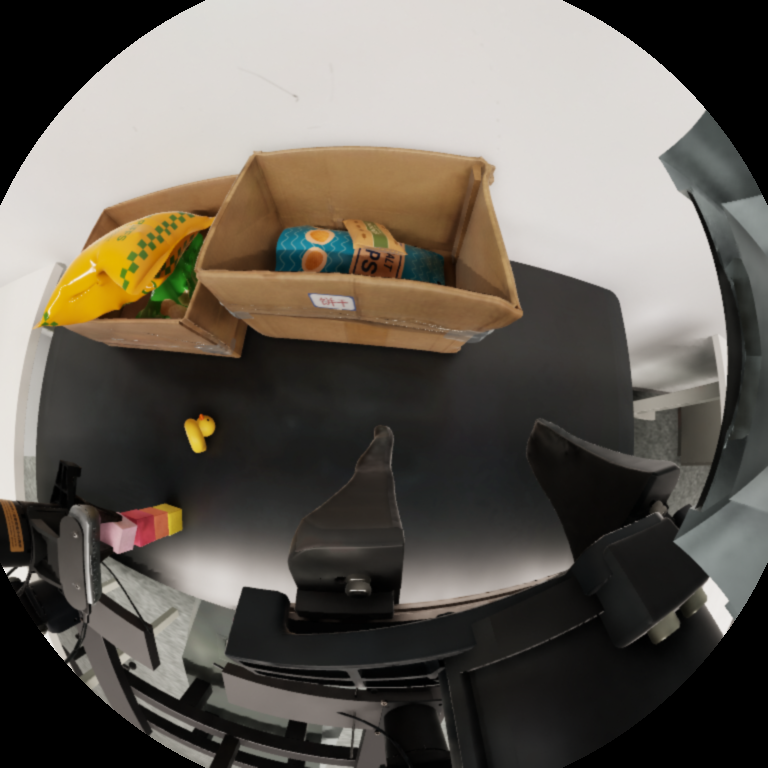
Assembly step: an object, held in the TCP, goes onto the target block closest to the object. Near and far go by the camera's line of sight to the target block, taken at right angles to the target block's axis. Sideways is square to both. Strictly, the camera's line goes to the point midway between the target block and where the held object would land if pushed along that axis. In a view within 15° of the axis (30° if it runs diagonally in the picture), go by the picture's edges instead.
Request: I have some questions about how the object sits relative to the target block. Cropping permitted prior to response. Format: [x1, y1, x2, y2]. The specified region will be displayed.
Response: [70, 470, 170, 570]
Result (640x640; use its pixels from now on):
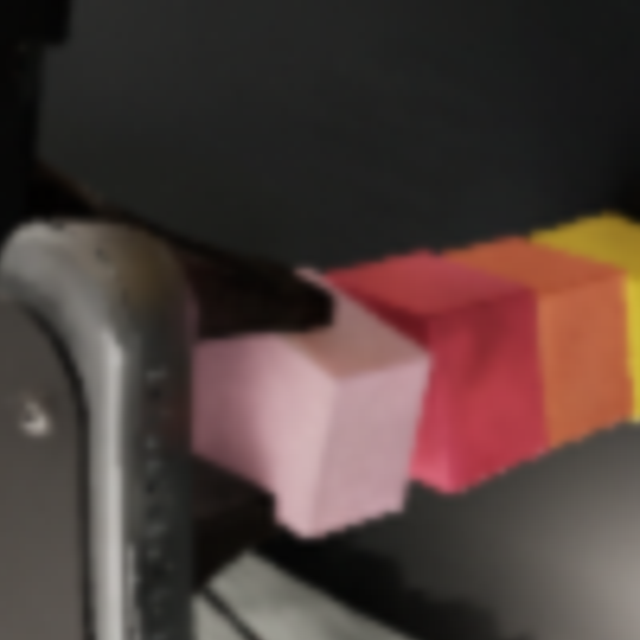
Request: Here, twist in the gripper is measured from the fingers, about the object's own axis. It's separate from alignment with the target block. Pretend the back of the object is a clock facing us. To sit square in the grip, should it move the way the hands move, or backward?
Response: It should move backward, 10.4°.
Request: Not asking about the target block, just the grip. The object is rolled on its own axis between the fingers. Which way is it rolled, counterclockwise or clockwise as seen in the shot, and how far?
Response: Clockwise, 10.4°
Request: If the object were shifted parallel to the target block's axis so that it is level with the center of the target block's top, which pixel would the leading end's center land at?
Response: [379, 380]
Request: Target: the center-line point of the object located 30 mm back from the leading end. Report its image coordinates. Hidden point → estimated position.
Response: [264, 409]
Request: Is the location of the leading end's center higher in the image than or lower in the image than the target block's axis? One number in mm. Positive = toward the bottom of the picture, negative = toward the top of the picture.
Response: -1
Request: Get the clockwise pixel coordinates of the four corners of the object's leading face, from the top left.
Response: [307, 265], [435, 355], [403, 510], [276, 418]
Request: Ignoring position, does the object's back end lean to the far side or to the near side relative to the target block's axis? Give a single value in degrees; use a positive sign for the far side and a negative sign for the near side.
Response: -11.1
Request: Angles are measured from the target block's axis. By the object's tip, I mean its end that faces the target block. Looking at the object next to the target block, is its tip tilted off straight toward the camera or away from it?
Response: Its tip is tilted off away from the camera.
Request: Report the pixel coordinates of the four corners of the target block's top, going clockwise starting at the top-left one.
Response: [314, 272], [431, 317], [451, 496], [333, 445]
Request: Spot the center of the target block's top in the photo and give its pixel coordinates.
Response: [379, 384]
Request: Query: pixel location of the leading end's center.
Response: [353, 388]
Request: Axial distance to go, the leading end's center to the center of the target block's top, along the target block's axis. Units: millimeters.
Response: 8 mm
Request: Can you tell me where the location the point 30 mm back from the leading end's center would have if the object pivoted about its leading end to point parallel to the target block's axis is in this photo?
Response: [249, 421]
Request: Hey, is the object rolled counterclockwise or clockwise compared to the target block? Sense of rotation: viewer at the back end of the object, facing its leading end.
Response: clockwise
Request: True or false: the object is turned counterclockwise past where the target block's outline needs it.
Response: False
